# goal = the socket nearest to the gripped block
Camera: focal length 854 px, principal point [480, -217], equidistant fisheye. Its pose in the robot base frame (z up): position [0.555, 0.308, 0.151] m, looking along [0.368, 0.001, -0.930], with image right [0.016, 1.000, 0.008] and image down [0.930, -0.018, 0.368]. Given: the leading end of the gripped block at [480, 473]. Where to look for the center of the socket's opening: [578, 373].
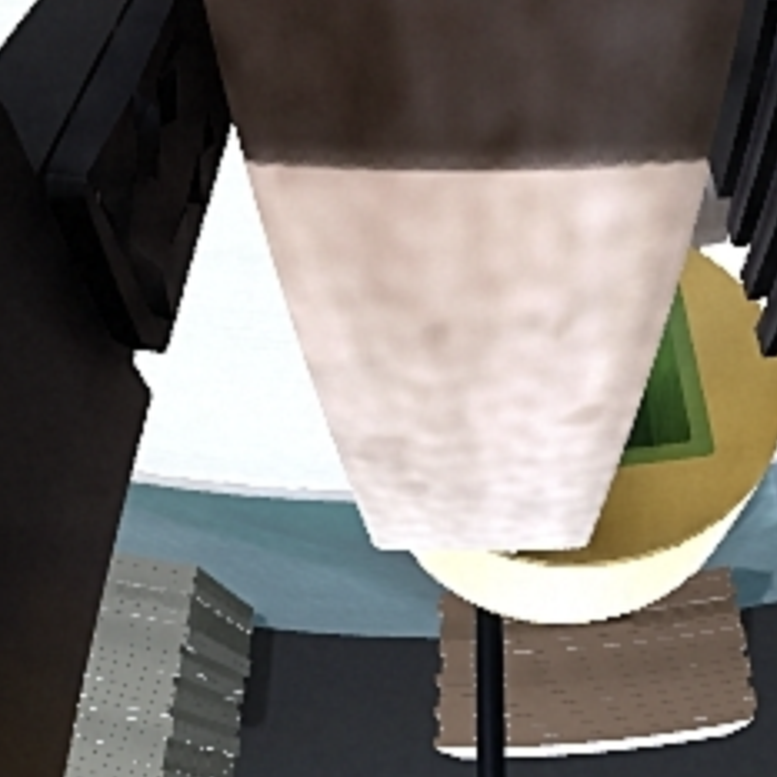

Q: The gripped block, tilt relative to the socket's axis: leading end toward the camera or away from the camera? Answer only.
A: away
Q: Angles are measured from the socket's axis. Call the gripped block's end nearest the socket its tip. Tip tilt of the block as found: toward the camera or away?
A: As found, the tip is tilted 2° away from the camera.
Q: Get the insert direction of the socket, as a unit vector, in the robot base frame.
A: [1.00, 0.00, 0.00]
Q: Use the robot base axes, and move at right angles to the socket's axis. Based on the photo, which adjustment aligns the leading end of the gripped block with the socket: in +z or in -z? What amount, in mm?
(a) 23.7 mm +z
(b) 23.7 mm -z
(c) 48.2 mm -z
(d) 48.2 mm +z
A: b
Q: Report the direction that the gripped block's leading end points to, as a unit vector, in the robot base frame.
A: [1.00, -0.01, -0.03]
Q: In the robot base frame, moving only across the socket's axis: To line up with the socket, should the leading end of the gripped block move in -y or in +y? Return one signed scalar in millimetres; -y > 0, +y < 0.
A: -17.5
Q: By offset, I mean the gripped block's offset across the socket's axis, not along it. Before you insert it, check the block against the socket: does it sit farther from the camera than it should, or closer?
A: Closer
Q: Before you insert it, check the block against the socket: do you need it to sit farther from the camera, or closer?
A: Farther
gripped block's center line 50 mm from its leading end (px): [478, 324]
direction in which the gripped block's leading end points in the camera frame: [0.00, 0.92, 0.40]
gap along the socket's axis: 9.5 mm
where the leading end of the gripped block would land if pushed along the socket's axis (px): [481, 493]
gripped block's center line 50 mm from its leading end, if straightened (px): [472, 312]
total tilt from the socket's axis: 2 degrees
